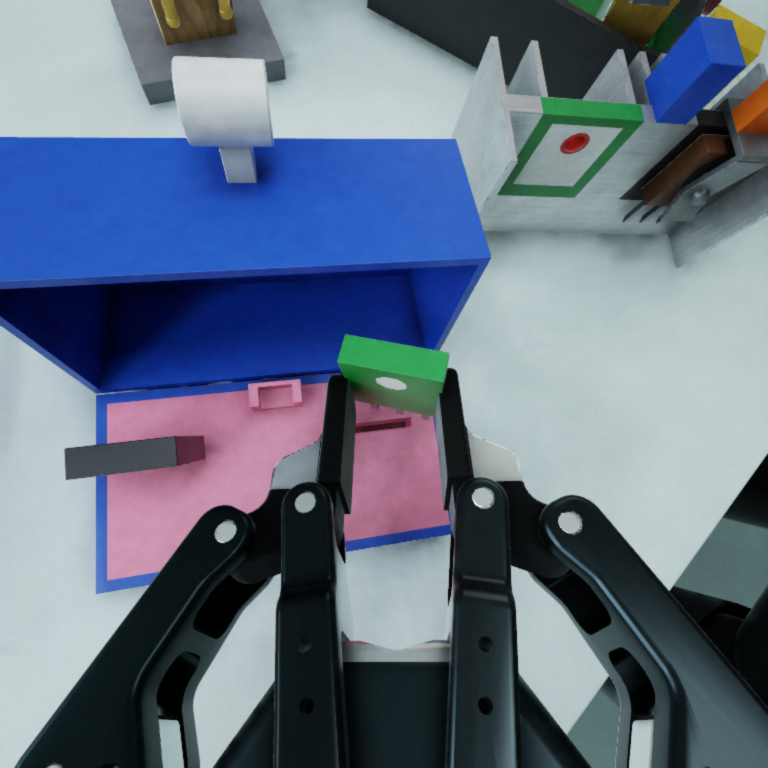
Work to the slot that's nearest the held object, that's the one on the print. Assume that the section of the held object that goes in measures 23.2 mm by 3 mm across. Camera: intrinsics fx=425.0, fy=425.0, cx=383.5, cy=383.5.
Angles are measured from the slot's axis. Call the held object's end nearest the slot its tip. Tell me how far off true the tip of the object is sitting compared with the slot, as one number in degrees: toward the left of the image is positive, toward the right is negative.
-13°
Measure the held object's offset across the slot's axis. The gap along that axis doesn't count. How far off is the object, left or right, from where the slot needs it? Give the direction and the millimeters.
5.1 mm right
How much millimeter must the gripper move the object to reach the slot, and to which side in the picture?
5.1 mm to the left
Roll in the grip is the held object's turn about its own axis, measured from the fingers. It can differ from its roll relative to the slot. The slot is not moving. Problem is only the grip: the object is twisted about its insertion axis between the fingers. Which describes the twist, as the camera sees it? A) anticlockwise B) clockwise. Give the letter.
B
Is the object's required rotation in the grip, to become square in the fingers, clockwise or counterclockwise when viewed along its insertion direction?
Counterclockwise
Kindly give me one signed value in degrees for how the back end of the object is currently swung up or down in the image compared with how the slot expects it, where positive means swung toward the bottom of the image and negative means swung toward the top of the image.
-8°
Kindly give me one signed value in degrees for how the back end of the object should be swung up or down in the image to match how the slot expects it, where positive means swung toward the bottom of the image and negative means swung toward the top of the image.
+8°
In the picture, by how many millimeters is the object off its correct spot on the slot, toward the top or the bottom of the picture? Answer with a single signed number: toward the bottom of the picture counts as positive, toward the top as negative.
-3.0 mm
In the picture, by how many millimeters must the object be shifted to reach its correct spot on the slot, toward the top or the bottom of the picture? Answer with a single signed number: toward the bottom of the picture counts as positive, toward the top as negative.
+3.0 mm
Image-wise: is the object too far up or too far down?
Too far up
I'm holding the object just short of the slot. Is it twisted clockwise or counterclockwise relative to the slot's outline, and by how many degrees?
Clockwise, 21 degrees.
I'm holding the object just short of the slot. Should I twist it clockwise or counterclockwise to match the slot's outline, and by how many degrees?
Counterclockwise, 21 degrees.
